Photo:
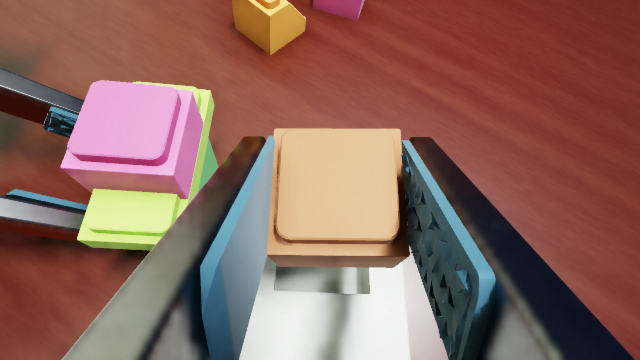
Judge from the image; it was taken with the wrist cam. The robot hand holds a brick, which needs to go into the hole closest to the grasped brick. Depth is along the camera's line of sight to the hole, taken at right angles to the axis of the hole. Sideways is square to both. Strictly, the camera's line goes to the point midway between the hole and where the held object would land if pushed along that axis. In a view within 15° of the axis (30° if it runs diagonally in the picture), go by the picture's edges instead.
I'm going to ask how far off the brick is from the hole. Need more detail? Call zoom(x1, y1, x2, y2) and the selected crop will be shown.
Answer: zoom(200, 110, 450, 360)
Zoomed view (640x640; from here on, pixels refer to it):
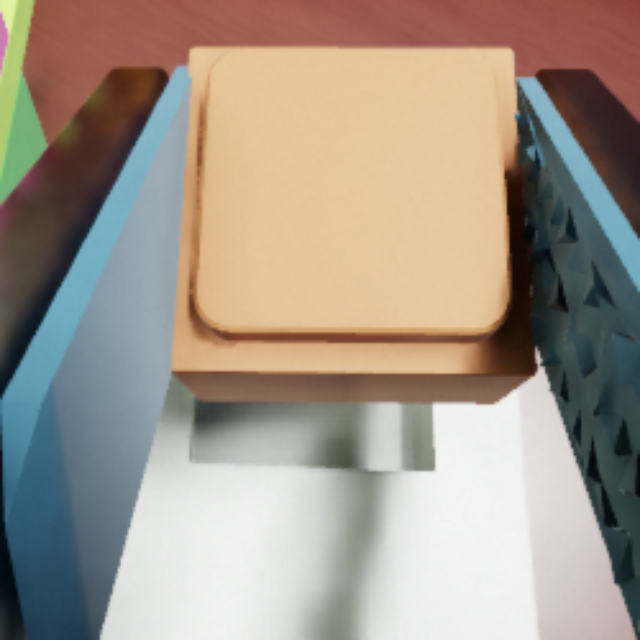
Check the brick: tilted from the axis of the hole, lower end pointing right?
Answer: Yes
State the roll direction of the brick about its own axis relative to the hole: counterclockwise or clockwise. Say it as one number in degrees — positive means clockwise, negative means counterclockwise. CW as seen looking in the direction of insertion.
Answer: -1
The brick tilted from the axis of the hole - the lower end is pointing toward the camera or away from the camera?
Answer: Away
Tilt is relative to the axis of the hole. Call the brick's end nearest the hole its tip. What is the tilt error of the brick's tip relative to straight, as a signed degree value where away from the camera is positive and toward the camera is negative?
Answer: +7°
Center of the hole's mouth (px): (315, 345)
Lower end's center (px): (347, 257)
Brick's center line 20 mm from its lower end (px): (350, 195)
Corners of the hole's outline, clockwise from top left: (206, 229), (426, 242), (435, 472), (188, 463)
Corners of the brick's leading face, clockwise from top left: (213, 127), (482, 128), (499, 404), (197, 401)
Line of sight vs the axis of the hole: 16 degrees
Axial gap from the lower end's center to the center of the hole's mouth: 36.9 mm
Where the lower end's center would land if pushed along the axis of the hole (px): (310, 344)
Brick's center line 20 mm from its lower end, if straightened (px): (379, 180)
